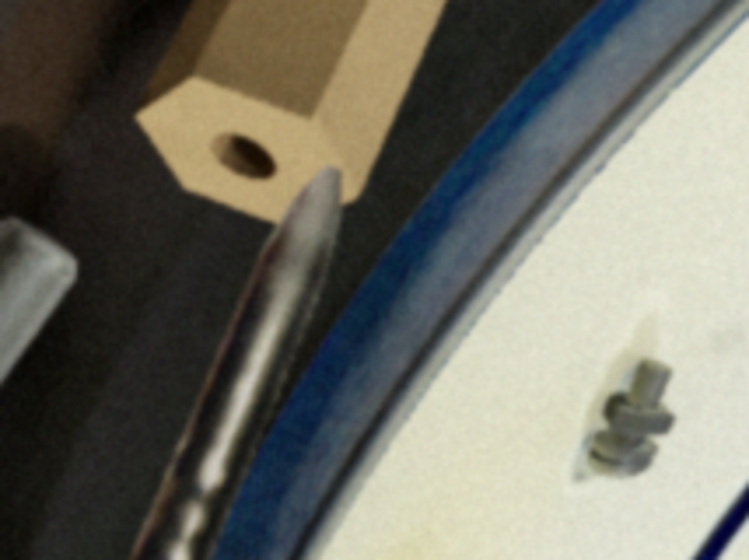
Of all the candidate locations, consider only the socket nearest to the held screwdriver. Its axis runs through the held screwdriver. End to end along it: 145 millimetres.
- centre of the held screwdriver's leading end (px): (332,171)
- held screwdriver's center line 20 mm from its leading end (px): (211,451)
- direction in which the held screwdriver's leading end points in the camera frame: [0.40, -0.84, 0.37]
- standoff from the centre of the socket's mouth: 3.9 mm
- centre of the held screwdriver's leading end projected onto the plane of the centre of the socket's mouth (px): (355,123)
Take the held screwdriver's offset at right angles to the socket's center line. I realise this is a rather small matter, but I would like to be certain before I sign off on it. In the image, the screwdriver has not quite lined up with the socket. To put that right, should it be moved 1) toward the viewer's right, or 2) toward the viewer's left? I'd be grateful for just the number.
2
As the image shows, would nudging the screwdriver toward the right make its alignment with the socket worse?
Yes
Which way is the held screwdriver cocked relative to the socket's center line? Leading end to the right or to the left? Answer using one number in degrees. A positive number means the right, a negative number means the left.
-1.0
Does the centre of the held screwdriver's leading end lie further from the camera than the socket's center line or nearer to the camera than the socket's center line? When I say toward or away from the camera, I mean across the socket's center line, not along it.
nearer
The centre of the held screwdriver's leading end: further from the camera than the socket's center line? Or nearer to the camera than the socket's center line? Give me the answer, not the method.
nearer
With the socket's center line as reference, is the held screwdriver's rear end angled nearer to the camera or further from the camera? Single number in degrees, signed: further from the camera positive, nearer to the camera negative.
0.1
